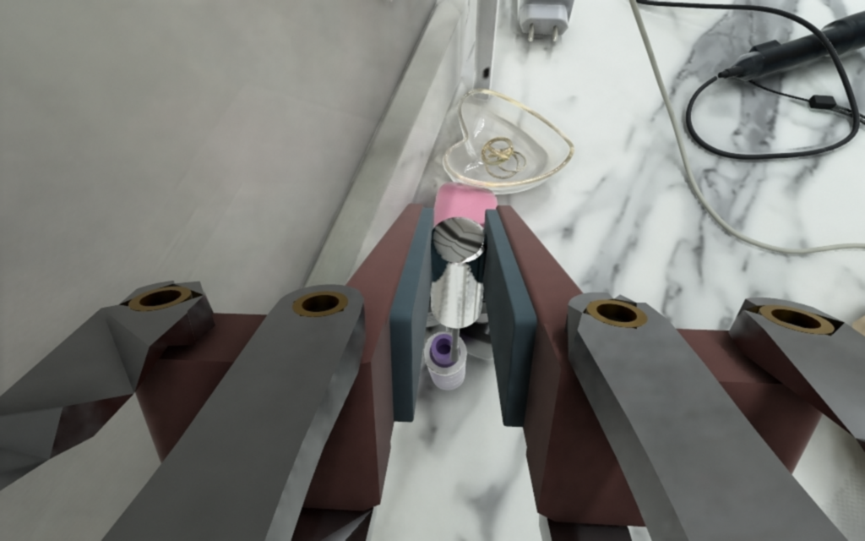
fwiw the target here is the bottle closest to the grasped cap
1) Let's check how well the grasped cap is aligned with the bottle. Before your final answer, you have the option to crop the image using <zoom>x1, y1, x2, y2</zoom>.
<zoom>410, 310, 510, 410</zoom>
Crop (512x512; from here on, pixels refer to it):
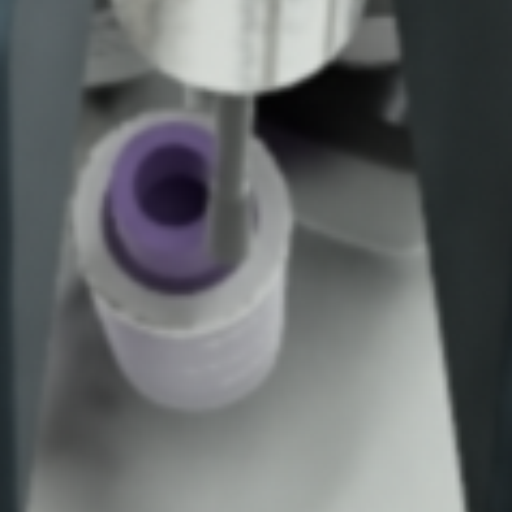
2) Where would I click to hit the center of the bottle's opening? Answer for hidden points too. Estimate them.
[174, 185]
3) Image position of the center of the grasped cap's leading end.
[228, 243]
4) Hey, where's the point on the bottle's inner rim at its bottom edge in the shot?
[174, 227]
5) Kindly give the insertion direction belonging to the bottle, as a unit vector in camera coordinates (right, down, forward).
[0.06, 0.42, 0.91]
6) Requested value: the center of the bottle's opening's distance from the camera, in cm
17.5 cm
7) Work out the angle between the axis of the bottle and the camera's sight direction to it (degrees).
14°
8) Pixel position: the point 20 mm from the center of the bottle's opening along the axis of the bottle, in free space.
[164, 120]
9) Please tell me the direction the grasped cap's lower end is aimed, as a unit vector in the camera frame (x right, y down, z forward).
[0.04, 0.54, 0.84]
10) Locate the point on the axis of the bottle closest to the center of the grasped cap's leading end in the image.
[173, 180]
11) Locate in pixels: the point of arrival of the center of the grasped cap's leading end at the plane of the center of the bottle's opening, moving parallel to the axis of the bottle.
[229, 248]
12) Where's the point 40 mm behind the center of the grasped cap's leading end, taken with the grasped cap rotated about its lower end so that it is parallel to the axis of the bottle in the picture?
[220, 107]
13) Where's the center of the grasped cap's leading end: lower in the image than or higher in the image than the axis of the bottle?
lower
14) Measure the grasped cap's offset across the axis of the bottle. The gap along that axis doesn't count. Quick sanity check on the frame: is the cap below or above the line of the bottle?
Below
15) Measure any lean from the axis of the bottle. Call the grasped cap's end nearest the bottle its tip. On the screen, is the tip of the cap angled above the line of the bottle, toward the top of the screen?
No
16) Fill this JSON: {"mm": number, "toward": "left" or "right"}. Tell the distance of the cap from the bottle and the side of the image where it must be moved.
{"mm": 4.5, "toward": "left"}
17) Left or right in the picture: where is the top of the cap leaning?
Right
